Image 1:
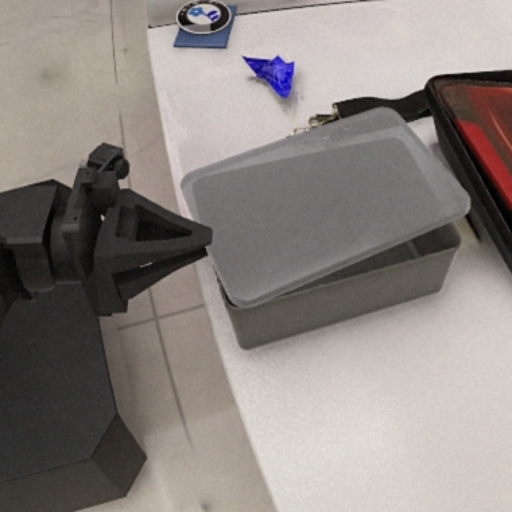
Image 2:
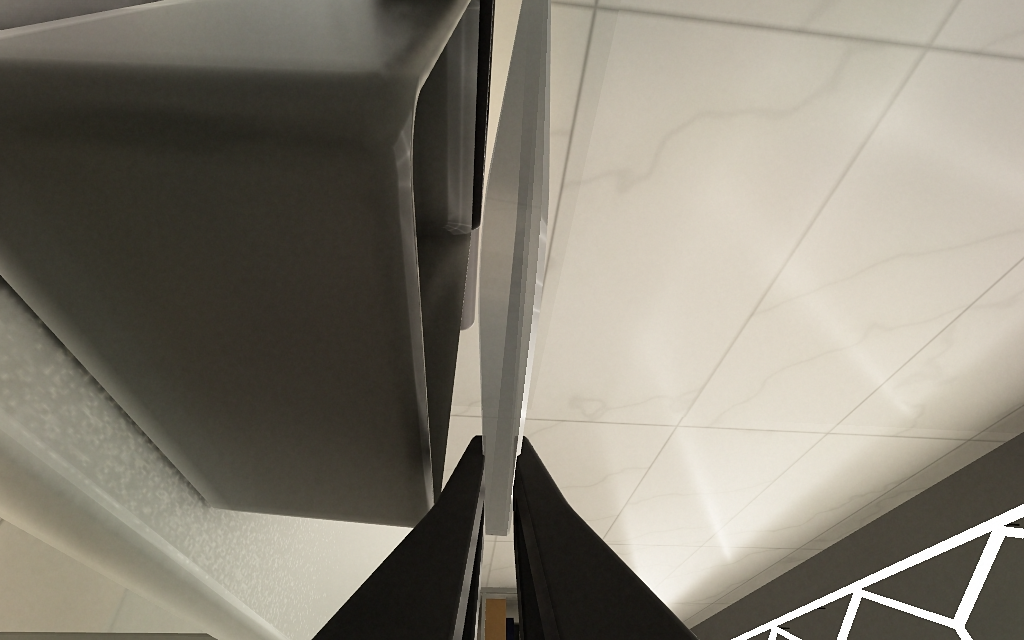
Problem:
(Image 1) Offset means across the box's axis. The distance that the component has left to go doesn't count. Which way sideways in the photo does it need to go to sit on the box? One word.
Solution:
right
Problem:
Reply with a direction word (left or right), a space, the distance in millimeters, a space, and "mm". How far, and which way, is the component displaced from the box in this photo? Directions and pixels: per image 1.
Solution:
left 1.7 mm
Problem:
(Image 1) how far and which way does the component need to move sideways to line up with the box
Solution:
1.7 mm right
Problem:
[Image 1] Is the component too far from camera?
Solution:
No
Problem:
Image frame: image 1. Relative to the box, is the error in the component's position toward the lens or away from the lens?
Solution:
Toward the lens
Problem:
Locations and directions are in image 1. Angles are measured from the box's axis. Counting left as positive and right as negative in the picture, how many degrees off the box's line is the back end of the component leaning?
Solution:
5°
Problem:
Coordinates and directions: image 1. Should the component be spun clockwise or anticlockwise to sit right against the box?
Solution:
clockwise
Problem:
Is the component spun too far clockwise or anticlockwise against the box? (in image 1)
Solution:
anticlockwise
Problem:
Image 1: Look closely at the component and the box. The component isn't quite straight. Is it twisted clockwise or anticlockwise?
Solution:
anticlockwise
